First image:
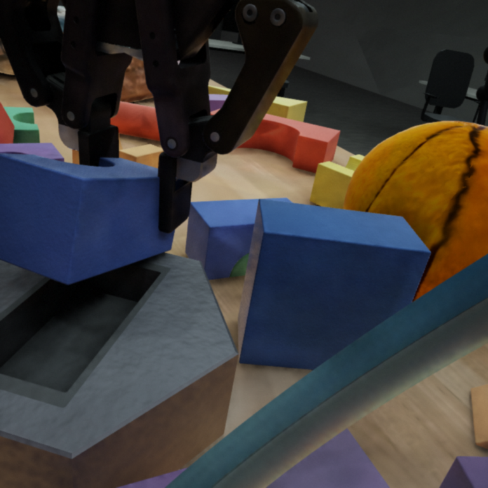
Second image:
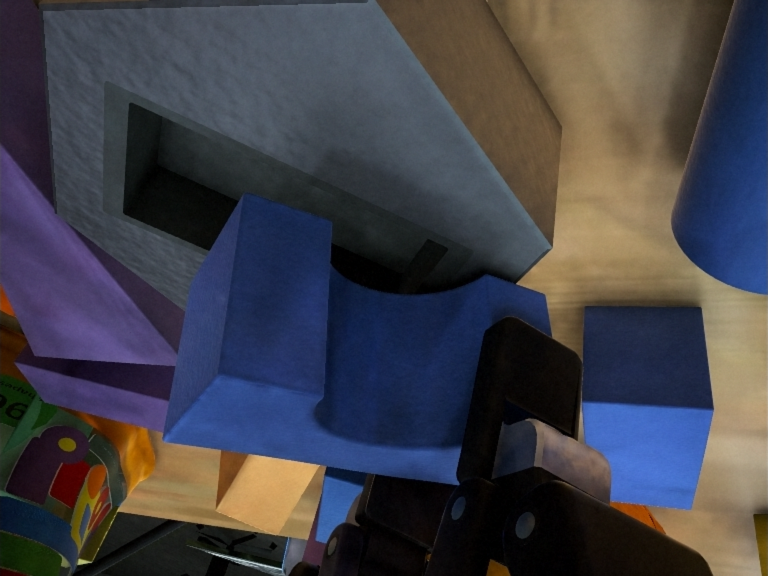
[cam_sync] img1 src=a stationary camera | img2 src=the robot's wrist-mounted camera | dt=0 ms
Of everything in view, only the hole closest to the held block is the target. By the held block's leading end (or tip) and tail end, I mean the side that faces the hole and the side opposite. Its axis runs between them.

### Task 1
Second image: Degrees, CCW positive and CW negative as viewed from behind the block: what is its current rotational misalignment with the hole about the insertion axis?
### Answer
-9°
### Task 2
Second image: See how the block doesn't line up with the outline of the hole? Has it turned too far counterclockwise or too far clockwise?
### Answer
clockwise
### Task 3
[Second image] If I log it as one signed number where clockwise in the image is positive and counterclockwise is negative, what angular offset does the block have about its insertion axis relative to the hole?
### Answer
9°
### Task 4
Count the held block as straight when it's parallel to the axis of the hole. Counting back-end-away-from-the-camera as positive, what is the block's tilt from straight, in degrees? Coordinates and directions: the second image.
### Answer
3 degrees
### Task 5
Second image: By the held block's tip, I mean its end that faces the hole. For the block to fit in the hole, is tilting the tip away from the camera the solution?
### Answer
Yes
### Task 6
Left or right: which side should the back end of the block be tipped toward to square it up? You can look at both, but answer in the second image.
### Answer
Left
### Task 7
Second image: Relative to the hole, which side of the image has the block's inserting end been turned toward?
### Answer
Left
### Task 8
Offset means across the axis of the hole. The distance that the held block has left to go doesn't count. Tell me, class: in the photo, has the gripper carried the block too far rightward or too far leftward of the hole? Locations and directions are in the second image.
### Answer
It has carried it too far rightward.
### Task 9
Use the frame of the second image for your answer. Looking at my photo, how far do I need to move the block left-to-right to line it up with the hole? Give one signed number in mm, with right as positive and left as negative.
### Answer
-25.9 mm
